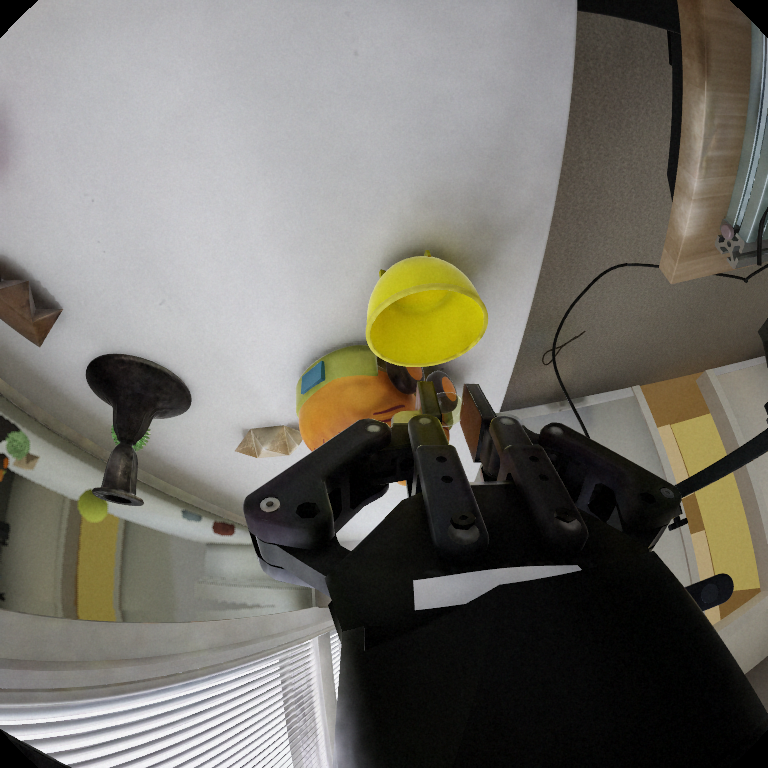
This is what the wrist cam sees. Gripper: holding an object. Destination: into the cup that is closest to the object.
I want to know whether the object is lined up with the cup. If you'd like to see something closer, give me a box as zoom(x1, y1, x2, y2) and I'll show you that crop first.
zoom(260, 230, 490, 460)
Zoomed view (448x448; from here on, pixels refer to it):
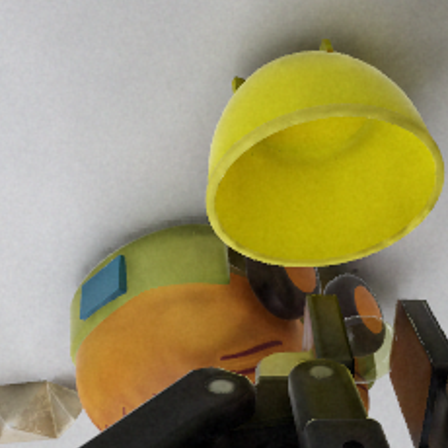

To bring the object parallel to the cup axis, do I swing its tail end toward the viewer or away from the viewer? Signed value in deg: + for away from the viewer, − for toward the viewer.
+27

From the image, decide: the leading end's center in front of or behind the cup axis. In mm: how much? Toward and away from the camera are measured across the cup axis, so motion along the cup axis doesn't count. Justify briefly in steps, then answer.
Leading end at [360, 344], cup at [328, 199]
Gap along the axis ≈ 26.8 mm
Pushed straight in, it lands at [341, 257]
Its miss has a component of 59.7 px away from the viewer
Scale that way ≈ 2.3 px/mm
Offset = 59.7 / 2.3 = 26.0 mm
Answer: 26.0 mm behind

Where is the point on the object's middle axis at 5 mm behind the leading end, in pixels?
[362, 356]

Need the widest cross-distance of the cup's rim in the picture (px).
224

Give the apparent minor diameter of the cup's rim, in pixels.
141

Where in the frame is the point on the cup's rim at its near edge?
[309, 120]

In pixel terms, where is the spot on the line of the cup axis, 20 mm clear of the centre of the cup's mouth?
[342, 267]

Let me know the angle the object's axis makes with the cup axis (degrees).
27
